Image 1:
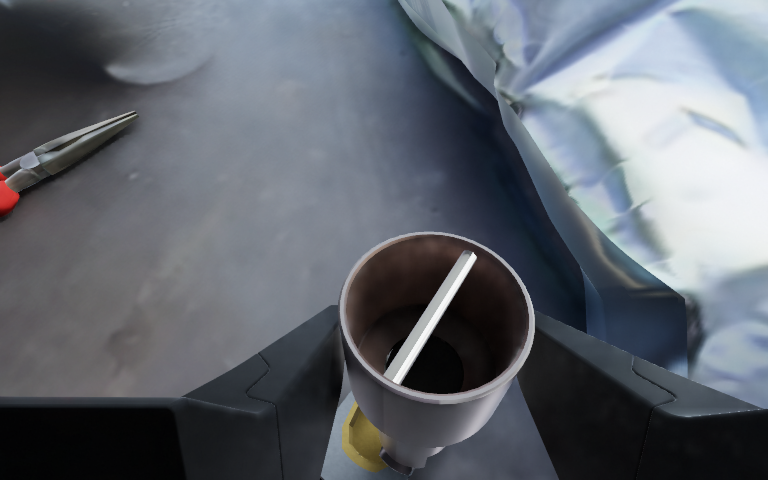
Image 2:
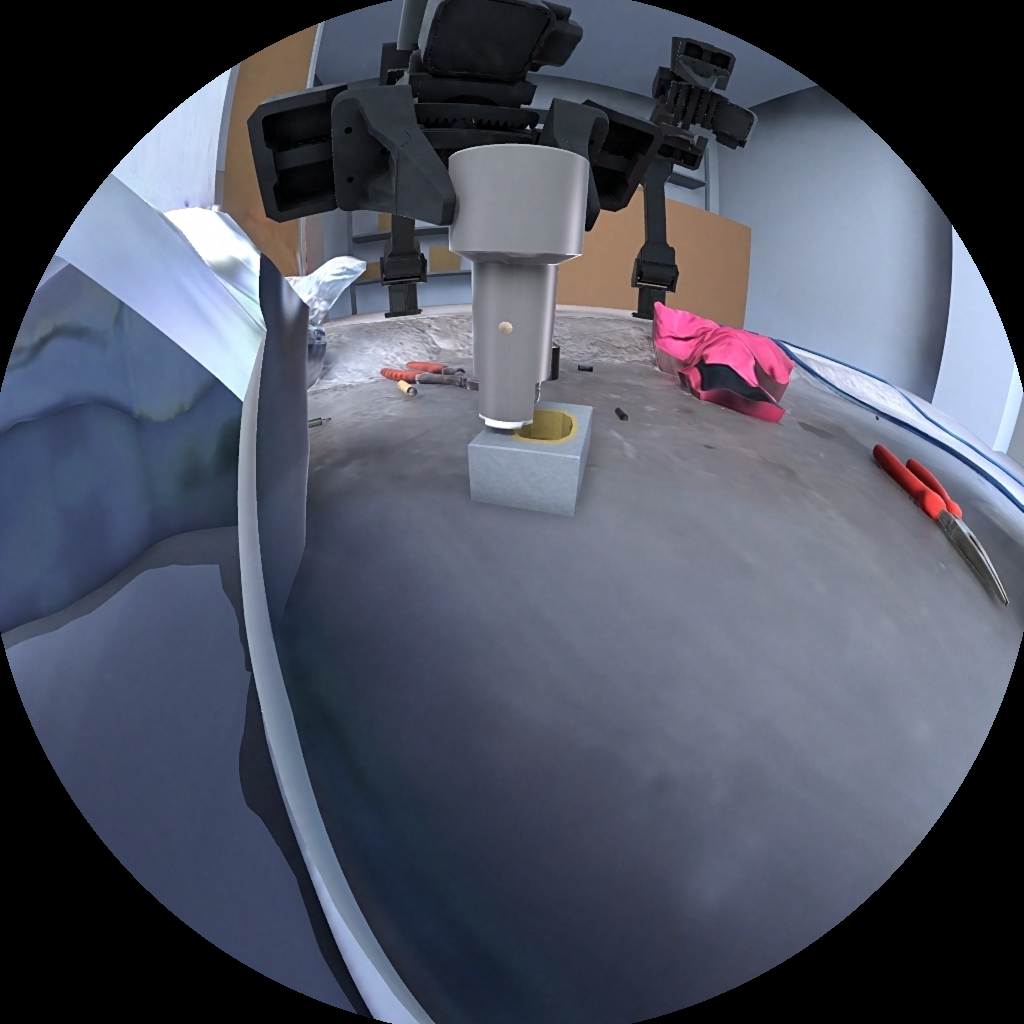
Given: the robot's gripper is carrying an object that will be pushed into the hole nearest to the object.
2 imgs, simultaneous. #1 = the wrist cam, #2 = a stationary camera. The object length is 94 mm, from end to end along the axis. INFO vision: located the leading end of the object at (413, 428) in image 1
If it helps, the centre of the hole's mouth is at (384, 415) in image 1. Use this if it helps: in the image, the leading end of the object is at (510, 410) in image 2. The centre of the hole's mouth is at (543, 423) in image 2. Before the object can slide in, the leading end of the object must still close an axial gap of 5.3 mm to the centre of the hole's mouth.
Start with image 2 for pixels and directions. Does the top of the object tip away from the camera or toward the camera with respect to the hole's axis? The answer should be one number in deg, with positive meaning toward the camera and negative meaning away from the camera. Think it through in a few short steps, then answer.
If it were straight, the object would be seen about 73° from end-on
It's seen about 62° from end-on
Its top leans 73 - 62 = 11° toward the camera, so its bottom points away from the camera
Final answer: 11
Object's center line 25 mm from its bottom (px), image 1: (417, 407)
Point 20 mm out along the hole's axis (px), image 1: (381, 408)
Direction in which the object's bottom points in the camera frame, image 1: [0.01, 0.64, 0.77]
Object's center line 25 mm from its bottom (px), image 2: (512, 350)
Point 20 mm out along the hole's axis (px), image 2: (545, 374)
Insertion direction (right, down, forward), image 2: [0.00, 0.83, 0.55]
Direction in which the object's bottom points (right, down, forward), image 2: [-0.03, 0.72, 0.69]
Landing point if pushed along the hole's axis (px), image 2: (510, 422)
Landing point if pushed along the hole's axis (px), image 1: (413, 430)
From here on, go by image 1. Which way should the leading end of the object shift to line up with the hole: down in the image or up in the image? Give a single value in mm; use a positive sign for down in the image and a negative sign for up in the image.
-5.4
